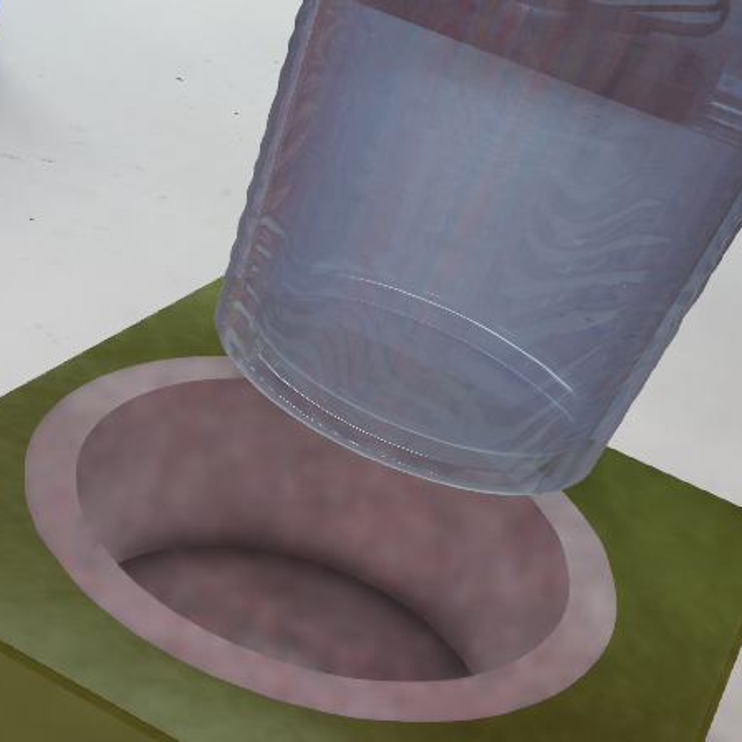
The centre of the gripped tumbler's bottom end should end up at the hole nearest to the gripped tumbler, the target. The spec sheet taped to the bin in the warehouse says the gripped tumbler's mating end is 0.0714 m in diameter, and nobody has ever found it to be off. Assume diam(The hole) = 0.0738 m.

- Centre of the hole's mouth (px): [328, 509]
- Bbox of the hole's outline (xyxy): [76, 378, 568, 680]

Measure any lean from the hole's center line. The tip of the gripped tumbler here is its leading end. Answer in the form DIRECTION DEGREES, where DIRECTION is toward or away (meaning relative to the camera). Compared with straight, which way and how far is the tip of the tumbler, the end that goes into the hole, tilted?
toward 5

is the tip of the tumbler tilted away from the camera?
no

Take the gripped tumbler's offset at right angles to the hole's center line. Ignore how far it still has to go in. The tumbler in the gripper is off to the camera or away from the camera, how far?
Away from the camera, 36.5 mm.

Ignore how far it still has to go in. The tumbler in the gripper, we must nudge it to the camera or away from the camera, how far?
To the camera, 36.5 mm.
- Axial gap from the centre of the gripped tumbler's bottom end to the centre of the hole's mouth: 4.8 mm
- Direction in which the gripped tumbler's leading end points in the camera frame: [-0.33, 0.81, 0.48]
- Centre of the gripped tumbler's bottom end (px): [404, 385]
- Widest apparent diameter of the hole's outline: 510 px
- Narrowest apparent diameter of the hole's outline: 274 px

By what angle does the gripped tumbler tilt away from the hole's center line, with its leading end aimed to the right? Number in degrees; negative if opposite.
-5

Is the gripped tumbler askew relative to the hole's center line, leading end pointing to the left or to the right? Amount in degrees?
5° left
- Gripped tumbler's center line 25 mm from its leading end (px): [463, 249]
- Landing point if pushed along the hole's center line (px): [396, 410]

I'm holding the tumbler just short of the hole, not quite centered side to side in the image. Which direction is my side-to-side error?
Rightward.

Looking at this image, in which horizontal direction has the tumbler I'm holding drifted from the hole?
To the right.
